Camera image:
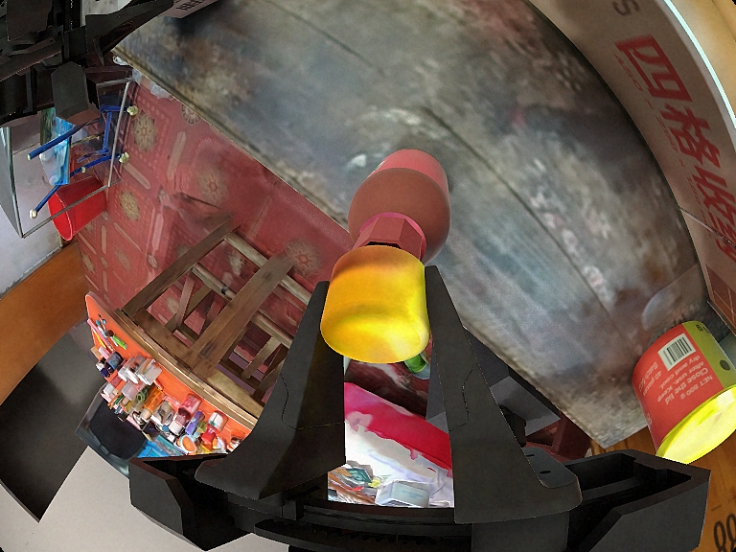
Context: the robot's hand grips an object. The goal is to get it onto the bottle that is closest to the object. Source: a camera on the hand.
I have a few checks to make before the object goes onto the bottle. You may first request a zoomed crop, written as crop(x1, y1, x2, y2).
crop(270, 170, 480, 380)
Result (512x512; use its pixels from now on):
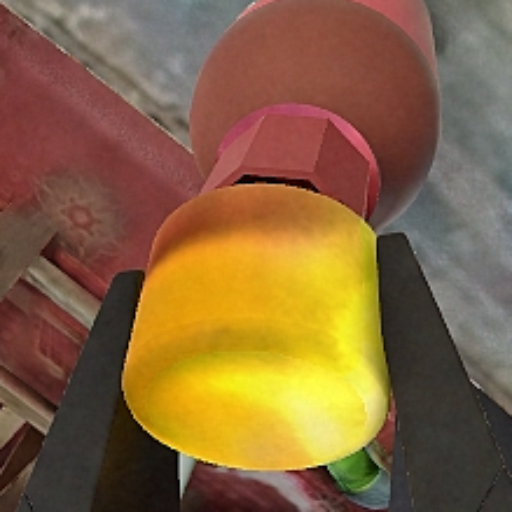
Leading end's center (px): (269, 261)
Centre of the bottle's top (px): (274, 245)
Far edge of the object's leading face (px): (243, 326)
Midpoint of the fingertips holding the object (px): (255, 265)
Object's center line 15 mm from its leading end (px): (261, 343)
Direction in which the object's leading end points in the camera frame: [0.10, -0.73, 0.68]
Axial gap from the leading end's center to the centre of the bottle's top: 9.0 mm
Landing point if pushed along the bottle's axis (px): (278, 231)
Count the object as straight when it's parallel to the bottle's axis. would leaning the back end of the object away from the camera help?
no
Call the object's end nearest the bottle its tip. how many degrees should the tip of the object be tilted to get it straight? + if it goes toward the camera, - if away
-14°
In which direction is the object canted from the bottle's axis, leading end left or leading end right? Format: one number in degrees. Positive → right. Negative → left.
-9
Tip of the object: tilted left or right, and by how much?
Left by 9°
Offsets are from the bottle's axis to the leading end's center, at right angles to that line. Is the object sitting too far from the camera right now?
No
